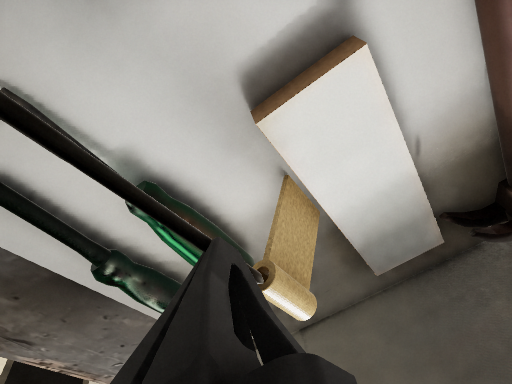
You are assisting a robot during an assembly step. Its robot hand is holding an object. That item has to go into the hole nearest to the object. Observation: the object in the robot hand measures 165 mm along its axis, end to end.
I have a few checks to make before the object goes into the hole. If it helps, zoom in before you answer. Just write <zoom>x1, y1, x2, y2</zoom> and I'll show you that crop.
<zoom>220, 240, 320, 340</zoom>
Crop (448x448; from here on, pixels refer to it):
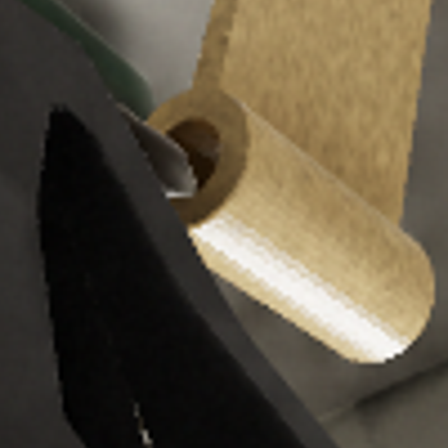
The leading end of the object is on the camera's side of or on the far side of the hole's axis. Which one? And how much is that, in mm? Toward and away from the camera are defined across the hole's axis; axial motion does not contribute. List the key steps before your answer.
Leading end at (190, 189), hole at (185, 157)
Gap along the axis ≈ 1.4 mm
Pushed straight in, it lands at (197, 194)
Its miss has a component of 29.9 px towards the camera
Scale that way ≈ 6.57 px/mm
Offset = 29.9 / 6.57 = 4.6 mm
Answer: camera's side, 4.6 mm
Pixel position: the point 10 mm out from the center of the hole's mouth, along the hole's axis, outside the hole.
(134, 120)
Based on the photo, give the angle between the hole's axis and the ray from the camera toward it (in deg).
43 deg
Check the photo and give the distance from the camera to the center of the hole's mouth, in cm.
16.2 cm
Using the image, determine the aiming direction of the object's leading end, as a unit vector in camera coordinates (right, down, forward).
[0.64, 0.58, 0.51]
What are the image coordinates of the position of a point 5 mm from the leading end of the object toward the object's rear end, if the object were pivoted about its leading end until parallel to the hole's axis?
(164, 171)
